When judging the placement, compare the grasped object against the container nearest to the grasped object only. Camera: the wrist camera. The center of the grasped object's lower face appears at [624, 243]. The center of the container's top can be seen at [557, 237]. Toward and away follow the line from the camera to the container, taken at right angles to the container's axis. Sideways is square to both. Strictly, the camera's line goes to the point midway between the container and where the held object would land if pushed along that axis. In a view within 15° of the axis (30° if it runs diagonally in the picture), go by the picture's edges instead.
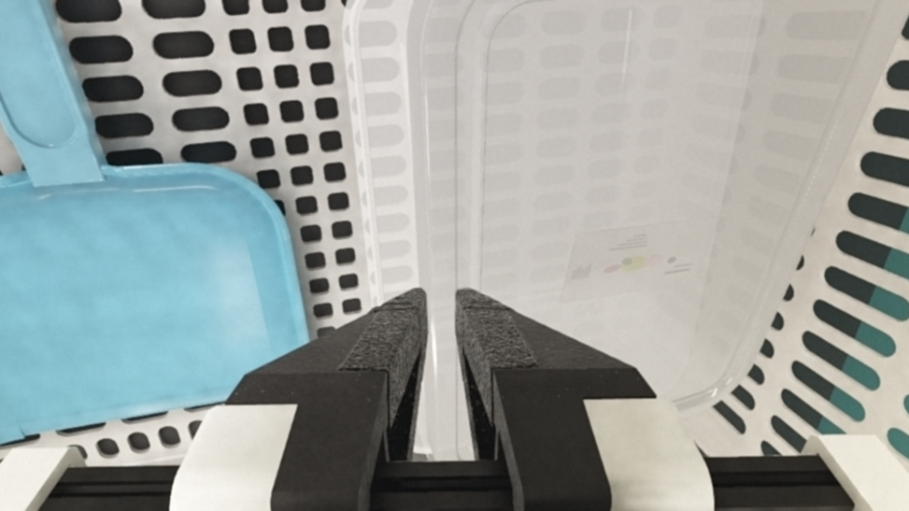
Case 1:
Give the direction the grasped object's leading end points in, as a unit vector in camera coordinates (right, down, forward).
[-0.32, -0.55, 0.77]
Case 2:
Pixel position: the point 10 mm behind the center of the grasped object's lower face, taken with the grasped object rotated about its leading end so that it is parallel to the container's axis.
[640, 255]
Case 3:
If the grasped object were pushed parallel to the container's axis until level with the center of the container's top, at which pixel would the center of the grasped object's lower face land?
[596, 223]
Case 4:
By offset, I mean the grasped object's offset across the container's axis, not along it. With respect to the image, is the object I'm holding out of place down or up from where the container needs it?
up
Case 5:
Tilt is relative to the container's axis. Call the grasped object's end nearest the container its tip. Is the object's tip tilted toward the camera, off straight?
Yes.
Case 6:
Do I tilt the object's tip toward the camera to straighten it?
No.
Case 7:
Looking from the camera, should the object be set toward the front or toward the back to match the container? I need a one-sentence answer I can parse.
It should be set toward the front.
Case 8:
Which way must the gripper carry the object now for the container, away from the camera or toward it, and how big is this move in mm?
Toward the camera, 10.0 mm.
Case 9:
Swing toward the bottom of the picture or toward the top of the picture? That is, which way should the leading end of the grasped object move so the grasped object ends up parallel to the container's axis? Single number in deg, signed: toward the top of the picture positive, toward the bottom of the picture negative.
-4
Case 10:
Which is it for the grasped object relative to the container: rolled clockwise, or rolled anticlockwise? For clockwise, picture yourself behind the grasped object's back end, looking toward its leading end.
Anticlockwise
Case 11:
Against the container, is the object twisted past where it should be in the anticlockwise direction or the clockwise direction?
anticlockwise
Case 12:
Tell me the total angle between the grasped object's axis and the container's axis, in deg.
9°
